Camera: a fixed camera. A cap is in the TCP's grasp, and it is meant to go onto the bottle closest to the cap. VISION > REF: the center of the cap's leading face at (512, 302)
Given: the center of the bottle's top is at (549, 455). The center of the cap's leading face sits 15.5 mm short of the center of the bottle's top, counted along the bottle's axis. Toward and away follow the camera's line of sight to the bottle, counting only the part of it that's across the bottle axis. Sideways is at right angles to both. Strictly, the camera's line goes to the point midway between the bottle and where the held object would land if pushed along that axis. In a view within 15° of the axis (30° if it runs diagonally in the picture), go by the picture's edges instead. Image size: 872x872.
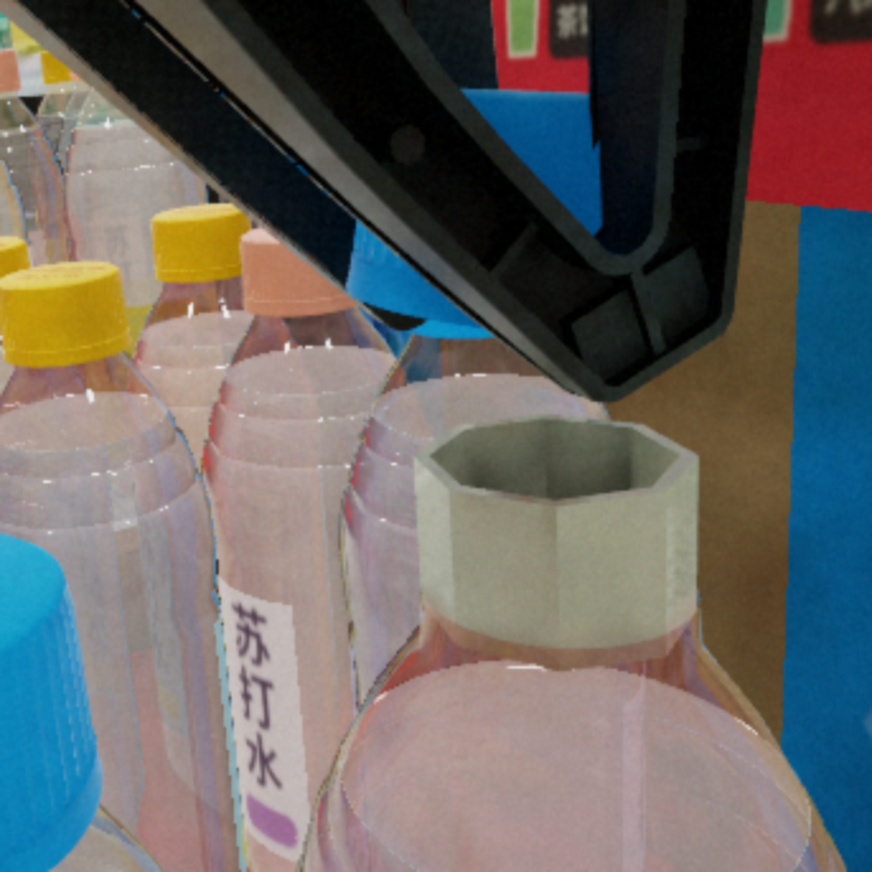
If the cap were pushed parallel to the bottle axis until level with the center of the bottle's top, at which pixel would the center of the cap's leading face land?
(517, 454)
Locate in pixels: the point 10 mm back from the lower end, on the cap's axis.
(527, 198)
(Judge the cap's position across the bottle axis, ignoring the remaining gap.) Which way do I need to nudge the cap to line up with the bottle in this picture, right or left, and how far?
Right, 3 mm
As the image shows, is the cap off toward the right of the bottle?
No
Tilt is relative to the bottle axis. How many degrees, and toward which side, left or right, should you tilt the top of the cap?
9 degrees, left
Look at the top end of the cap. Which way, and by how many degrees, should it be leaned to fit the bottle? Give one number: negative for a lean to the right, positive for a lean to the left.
+9°
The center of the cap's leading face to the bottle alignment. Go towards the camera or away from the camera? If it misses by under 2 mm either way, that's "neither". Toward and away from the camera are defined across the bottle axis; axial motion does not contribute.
neither
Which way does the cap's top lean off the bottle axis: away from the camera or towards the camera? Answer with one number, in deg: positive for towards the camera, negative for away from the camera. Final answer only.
-4
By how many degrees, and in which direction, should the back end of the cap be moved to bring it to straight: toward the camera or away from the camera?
4°, toward the camera
